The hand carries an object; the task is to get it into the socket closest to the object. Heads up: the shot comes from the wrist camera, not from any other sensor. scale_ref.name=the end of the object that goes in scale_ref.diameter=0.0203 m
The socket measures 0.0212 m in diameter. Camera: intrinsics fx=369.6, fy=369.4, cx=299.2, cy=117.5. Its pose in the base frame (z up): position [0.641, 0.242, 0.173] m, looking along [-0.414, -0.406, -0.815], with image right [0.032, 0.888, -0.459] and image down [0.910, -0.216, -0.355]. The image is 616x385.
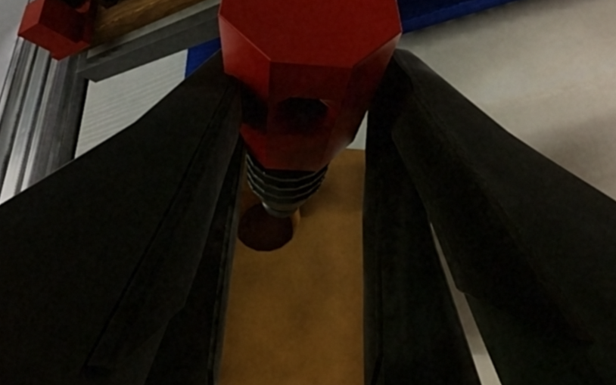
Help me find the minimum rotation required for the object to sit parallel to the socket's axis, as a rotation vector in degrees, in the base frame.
[1, 7, -4]
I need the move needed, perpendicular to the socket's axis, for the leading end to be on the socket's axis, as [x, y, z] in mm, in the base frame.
[4.4, -4.0, 2.5]
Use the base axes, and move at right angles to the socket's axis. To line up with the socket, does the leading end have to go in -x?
no
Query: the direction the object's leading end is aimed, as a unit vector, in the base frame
[0.15, -0.54, -0.83]
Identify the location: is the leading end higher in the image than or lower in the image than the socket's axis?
higher
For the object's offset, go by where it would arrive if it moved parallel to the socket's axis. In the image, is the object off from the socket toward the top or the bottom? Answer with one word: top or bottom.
top
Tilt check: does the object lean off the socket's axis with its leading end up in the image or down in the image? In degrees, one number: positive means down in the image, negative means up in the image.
8
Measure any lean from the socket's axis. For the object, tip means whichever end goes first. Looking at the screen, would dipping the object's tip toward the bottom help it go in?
No
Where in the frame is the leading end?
[281, 199]
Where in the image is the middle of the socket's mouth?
[265, 215]
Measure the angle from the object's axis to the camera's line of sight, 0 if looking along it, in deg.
21°
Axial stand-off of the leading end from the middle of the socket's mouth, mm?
Can't tell exactly from nearly end-on: roughly 0 to 10 mm. A side view would help.
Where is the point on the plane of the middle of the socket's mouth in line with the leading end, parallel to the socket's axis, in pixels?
[280, 200]
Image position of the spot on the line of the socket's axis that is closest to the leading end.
[265, 214]
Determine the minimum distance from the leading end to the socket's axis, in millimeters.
6.4 mm
